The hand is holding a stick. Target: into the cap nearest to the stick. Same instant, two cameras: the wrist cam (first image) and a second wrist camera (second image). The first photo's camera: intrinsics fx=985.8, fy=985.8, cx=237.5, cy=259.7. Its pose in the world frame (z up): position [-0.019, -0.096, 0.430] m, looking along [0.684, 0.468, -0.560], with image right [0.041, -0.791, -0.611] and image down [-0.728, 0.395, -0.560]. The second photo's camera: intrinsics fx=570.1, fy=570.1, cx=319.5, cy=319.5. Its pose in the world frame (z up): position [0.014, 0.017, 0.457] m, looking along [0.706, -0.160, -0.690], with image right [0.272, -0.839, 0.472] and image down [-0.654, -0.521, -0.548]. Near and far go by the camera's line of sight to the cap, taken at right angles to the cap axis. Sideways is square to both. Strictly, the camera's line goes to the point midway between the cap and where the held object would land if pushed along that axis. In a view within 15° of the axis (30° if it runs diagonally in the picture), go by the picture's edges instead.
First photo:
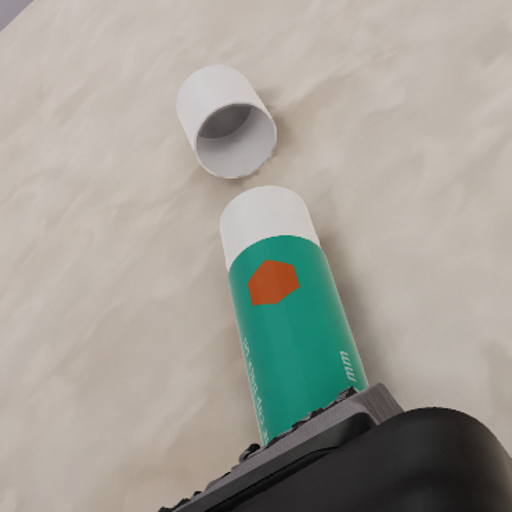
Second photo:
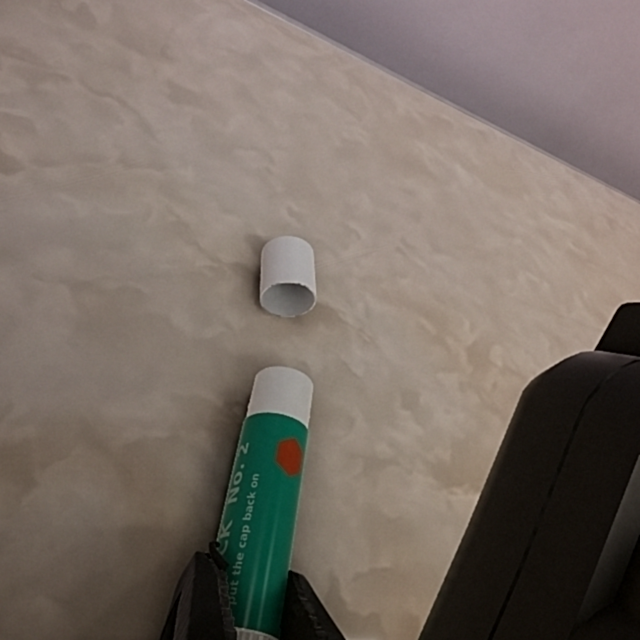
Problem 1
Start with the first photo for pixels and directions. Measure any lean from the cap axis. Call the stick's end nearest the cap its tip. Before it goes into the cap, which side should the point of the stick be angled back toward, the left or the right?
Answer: It should be angled back toward the left.
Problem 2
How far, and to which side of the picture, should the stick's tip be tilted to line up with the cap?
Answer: 8.1° to the left
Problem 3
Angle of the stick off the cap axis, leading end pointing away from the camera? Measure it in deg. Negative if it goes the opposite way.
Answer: -4.6
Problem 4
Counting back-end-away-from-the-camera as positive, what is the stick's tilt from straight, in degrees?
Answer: 4.6 degrees
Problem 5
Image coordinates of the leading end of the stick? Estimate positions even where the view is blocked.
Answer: (263, 220)
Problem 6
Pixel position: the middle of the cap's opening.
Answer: (235, 140)
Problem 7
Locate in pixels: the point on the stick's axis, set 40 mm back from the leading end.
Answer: (303, 369)
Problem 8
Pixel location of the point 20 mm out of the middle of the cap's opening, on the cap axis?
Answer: (258, 182)
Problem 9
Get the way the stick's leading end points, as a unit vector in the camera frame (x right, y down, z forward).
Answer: [-0.15, -0.66, 0.74]
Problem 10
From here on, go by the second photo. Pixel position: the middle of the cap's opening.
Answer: (288, 299)
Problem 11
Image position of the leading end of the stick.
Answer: (284, 382)
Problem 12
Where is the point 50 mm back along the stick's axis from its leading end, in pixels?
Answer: (253, 550)
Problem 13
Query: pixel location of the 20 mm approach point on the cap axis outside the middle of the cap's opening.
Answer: (288, 347)
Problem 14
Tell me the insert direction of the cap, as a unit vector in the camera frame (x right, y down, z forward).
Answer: [-0.04, -0.80, 0.60]
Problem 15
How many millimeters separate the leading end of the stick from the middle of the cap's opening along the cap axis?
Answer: 34.4 mm
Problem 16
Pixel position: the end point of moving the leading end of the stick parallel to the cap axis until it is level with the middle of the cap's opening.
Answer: (283, 295)
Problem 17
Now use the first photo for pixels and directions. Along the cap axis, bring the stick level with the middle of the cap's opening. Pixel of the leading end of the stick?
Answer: (223, 143)
